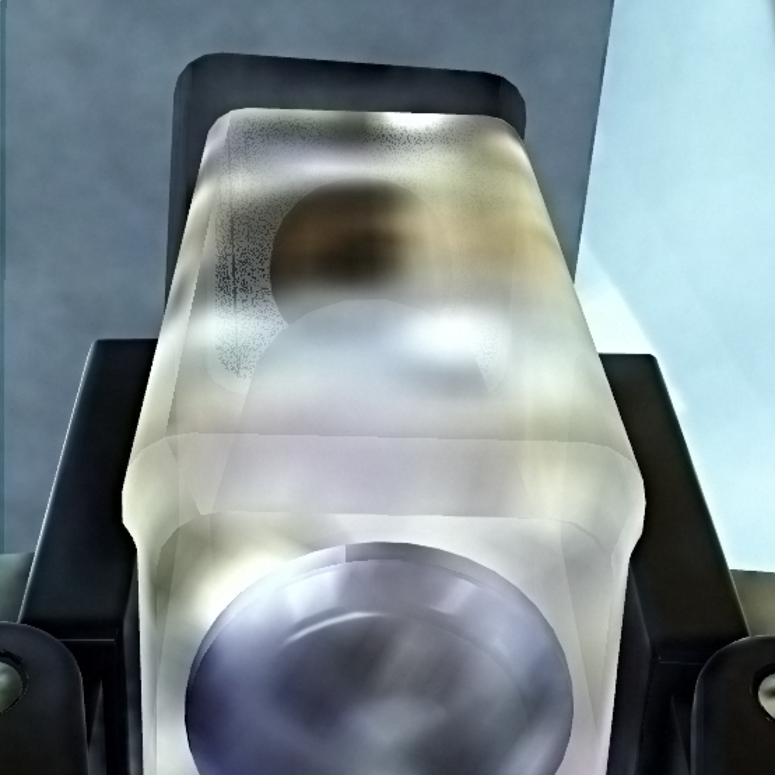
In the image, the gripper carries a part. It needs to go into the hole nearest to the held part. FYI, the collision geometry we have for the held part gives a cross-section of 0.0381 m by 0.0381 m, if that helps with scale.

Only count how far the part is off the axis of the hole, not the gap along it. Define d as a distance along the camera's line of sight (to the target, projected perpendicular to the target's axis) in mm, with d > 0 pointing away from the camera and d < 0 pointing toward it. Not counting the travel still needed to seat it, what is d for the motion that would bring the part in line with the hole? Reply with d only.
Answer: -1.8

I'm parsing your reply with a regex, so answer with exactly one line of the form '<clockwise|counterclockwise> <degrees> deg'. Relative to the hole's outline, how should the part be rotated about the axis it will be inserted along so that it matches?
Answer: clockwise 2.4 deg

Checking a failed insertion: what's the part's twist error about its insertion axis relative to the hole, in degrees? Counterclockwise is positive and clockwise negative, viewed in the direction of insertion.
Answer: 2.4°

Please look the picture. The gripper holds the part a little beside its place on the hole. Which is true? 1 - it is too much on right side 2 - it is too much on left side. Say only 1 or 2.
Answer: 1

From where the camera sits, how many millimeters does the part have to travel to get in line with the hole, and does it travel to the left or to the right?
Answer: 2.4 mm, to the left

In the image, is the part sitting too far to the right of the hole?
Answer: Yes
